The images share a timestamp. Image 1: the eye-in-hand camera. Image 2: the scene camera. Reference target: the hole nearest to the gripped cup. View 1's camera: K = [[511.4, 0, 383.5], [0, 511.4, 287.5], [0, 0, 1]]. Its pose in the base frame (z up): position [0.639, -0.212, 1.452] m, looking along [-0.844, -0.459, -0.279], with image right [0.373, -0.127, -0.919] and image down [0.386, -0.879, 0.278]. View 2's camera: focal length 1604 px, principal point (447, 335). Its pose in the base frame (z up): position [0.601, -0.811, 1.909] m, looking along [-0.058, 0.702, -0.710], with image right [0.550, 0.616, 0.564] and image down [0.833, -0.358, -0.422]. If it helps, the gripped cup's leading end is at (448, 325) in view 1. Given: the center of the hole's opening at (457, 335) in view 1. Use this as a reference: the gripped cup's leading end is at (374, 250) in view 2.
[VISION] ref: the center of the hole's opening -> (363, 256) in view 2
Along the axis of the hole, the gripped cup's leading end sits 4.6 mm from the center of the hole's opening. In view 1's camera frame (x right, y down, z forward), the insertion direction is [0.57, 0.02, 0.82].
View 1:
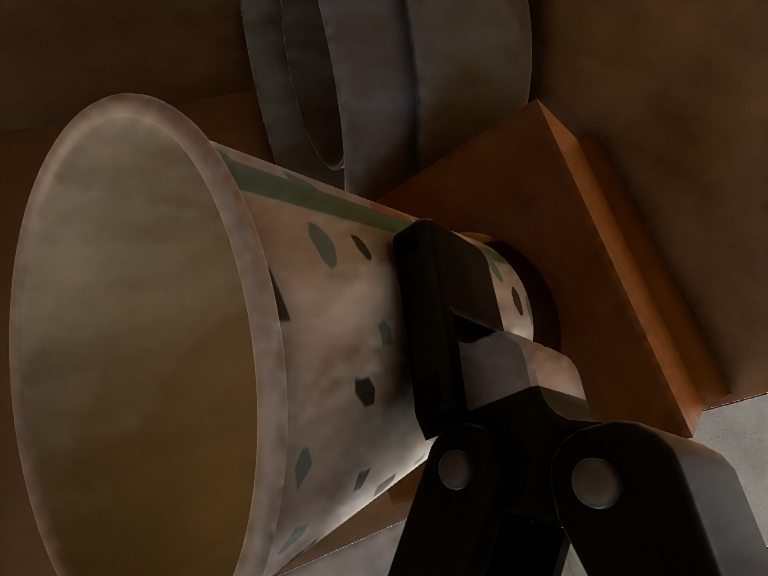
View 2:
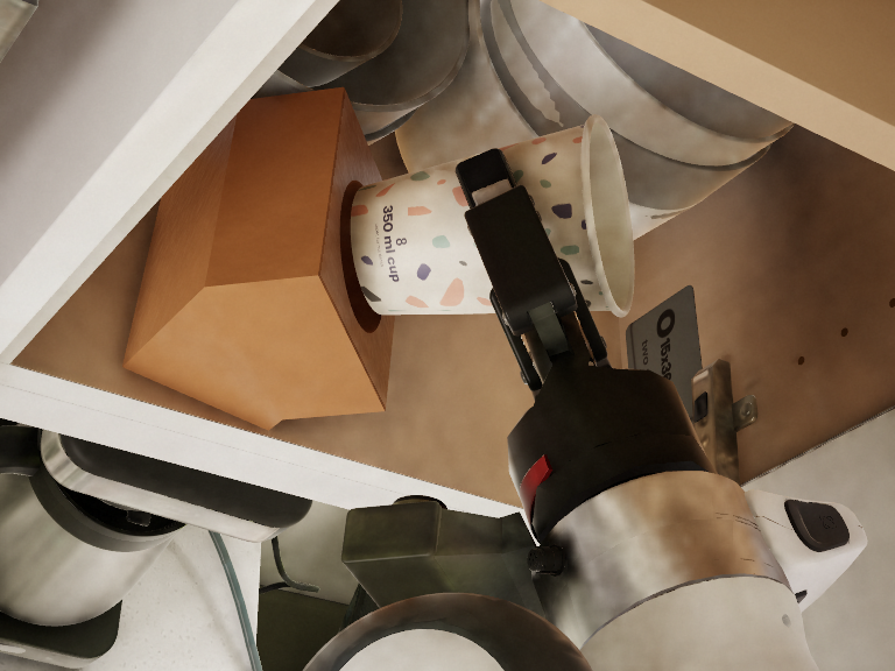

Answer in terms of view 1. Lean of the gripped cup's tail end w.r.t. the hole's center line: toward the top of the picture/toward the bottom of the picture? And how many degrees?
Down, 2 degrees

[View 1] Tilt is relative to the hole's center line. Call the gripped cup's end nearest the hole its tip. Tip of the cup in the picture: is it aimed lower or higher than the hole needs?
higher

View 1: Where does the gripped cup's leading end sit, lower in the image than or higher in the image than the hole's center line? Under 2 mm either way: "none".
Higher

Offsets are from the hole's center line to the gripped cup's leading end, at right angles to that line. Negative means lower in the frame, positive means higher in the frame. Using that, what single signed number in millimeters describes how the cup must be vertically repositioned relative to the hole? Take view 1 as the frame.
-3 mm

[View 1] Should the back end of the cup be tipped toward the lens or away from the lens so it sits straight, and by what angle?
Toward the lens, 4°

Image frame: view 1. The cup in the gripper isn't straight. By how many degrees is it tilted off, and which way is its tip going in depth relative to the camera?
4°, tip toward the camera

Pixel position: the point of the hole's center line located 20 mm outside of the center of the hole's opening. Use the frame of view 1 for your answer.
(427, 338)

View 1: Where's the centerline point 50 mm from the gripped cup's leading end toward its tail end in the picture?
(348, 339)

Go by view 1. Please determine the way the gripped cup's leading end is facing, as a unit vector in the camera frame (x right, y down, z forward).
[0.62, -0.02, 0.79]

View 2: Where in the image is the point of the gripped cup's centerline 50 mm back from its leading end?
(479, 235)

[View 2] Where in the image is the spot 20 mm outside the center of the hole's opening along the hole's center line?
(405, 252)

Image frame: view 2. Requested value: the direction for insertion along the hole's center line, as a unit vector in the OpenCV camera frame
[-0.97, 0.09, 0.23]

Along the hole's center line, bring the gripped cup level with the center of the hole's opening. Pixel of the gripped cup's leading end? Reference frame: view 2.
(364, 251)

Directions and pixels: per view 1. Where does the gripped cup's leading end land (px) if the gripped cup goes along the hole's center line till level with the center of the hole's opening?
(454, 325)
